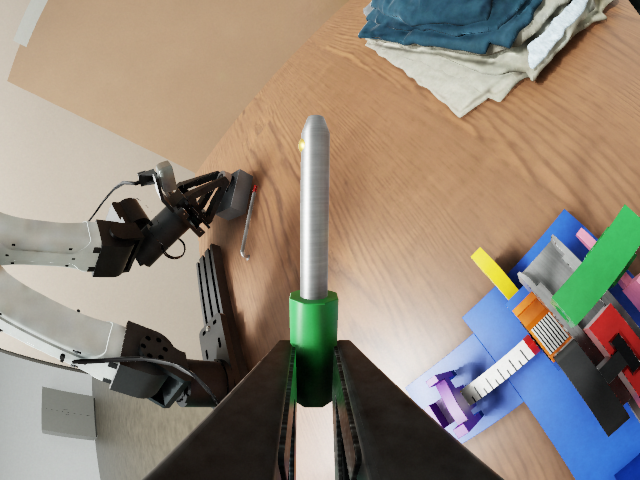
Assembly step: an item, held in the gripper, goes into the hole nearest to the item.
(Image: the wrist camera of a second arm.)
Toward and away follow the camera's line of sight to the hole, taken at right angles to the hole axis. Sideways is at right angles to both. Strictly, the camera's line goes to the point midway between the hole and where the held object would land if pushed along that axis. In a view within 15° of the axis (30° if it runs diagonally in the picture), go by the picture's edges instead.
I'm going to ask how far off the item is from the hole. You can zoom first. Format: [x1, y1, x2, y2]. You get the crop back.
[190, 120, 290, 220]
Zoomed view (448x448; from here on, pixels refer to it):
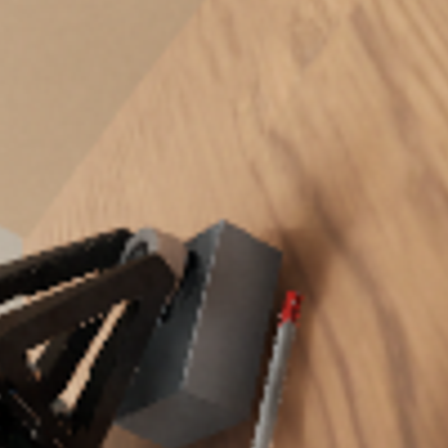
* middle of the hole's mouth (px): (176, 286)
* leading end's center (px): (165, 272)
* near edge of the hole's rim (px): (190, 293)
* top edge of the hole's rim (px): (194, 251)
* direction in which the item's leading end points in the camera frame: [0.64, 0.19, 0.75]
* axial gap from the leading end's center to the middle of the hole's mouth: 6 mm
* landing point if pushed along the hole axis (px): (178, 279)

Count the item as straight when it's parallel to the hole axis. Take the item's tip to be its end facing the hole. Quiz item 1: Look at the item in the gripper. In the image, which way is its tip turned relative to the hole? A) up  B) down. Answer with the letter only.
A

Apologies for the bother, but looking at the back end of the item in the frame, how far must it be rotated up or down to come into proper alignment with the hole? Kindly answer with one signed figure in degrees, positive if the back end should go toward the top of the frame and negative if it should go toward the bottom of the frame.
+6°

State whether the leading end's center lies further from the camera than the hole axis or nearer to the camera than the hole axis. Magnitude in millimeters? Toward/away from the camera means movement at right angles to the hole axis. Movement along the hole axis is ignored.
Hard to tell from this view: probably between 12 mm nearer and 7 mm further. A closer look or another angle would help.
